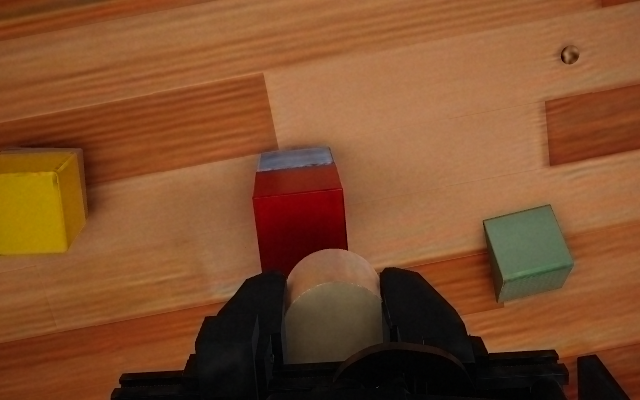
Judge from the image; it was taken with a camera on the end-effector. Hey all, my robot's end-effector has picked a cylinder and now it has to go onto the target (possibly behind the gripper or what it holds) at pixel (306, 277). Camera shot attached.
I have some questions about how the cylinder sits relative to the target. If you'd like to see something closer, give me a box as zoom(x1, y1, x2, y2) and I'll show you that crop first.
zoom(150, 10, 540, 400)
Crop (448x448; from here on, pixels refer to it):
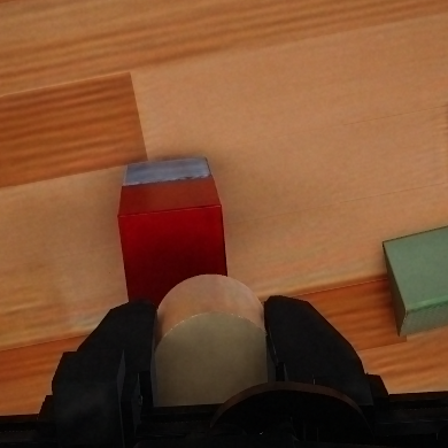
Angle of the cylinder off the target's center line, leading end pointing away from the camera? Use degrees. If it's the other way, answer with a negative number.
5
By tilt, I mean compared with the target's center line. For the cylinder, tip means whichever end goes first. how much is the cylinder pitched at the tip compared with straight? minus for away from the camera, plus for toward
-5°
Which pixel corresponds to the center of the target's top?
(180, 307)
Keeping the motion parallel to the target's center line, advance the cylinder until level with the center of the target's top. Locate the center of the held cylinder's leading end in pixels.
(203, 291)
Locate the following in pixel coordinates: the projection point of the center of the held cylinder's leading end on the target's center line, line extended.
(183, 344)
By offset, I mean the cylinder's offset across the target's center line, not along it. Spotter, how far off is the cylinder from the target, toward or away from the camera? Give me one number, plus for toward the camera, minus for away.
+4.0 mm
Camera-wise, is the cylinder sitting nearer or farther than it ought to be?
nearer
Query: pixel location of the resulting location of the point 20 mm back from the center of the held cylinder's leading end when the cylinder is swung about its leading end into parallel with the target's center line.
(216, 363)
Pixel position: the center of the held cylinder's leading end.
(210, 326)
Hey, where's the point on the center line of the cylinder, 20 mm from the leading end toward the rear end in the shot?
(216, 356)
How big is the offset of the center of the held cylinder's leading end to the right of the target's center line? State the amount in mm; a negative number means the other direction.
7.5
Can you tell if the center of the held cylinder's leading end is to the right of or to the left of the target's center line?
Right
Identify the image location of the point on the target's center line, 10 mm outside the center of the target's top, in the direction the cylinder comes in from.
(181, 321)
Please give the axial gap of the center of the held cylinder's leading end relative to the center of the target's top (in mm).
24.1
